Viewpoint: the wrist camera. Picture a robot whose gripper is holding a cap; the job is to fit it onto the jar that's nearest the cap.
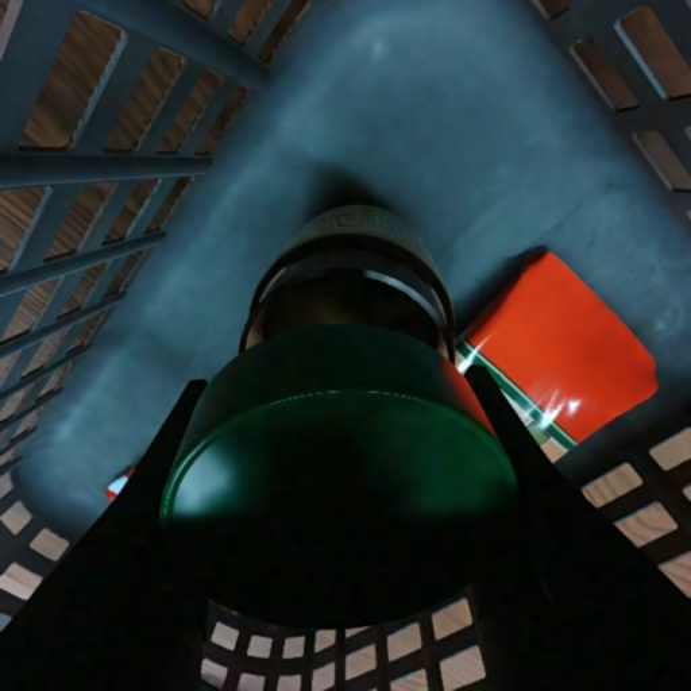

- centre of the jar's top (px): (345, 372)
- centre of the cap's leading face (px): (338, 453)
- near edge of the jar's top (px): (358, 267)
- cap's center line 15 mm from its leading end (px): (342, 508)
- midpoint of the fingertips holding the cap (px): (334, 386)
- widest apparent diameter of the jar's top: 217 px
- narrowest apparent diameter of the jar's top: 185 px
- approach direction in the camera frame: [0.07, -0.46, 0.88]
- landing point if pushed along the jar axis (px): (346, 392)
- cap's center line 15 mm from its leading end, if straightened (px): (331, 508)
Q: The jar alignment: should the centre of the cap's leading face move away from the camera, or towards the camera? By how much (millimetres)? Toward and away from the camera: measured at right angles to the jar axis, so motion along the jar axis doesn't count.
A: 6.5 mm towards
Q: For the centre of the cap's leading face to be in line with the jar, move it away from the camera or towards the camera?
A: towards
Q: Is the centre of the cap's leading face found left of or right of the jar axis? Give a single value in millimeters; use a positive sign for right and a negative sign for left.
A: 1.0
